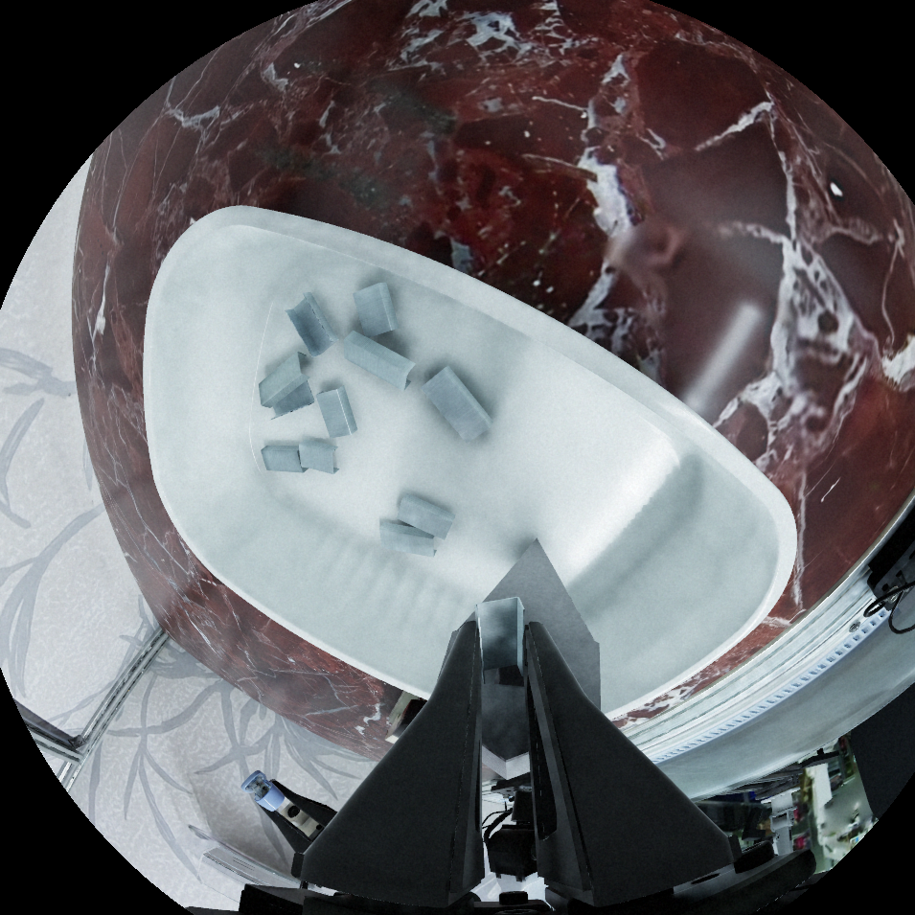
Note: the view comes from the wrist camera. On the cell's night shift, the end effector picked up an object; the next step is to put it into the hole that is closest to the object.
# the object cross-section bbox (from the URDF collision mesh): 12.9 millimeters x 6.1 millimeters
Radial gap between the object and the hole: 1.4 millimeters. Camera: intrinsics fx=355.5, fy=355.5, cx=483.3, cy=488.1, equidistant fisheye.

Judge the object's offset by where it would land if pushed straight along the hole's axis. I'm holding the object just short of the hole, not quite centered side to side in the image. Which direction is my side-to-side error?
Leftward.
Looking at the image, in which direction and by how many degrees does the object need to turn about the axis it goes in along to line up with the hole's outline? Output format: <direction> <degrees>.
clockwise 22
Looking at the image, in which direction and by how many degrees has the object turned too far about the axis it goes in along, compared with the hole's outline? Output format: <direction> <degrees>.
counterclockwise 22
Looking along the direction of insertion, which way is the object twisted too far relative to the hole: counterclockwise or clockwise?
counterclockwise
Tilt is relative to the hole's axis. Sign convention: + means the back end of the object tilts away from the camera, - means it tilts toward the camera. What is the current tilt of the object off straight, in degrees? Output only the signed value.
+10
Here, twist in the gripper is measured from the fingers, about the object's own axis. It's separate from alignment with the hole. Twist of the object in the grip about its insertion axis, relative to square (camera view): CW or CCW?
CCW
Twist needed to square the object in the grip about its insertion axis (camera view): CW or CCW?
CW
